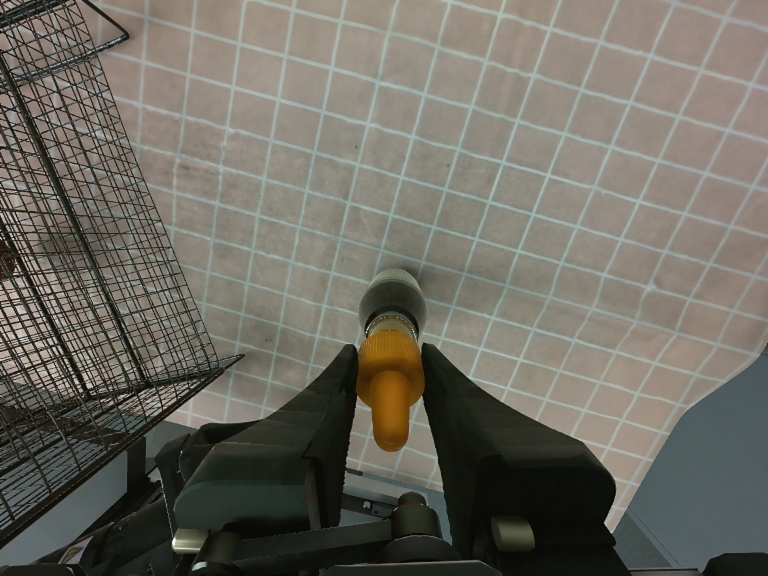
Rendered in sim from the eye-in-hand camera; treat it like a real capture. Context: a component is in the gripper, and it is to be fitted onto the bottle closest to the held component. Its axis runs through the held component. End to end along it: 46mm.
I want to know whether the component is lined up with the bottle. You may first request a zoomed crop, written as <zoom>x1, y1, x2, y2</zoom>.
<zoom>260, 280, 460, 480</zoom>
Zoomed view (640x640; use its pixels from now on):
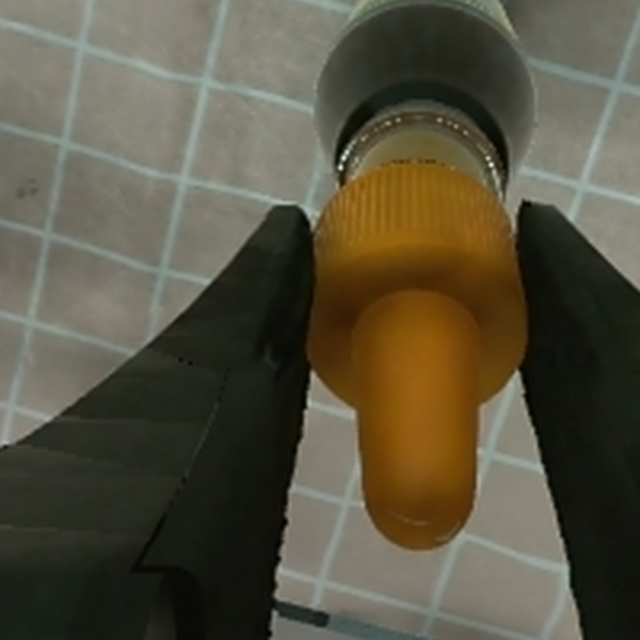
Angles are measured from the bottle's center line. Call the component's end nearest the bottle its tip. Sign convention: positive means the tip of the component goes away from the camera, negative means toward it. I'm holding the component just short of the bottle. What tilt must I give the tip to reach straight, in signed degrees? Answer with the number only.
8
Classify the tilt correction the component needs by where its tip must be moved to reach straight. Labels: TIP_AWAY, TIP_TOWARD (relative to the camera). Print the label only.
TIP_AWAY
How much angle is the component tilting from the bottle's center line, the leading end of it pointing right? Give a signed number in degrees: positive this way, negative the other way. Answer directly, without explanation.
-4
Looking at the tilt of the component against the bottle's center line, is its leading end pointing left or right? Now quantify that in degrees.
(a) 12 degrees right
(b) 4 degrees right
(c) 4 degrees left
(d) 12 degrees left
c
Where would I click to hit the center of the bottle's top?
(415, 233)
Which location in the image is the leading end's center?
(413, 249)
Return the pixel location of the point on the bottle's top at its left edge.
(336, 227)
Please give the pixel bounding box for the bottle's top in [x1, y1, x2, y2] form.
[337, 159, 495, 305]
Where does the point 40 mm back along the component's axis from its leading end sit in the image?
(422, 481)
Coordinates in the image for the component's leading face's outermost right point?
(514, 253)
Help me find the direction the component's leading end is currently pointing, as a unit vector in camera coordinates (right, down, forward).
[0.00, -0.33, 0.94]
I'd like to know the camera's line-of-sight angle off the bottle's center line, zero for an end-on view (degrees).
26 degrees
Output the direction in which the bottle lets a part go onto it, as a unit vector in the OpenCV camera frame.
[0.06, -0.19, 0.98]
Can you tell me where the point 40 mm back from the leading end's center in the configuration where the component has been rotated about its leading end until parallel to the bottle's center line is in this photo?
(399, 434)
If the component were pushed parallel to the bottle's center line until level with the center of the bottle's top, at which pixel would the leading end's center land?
(414, 234)
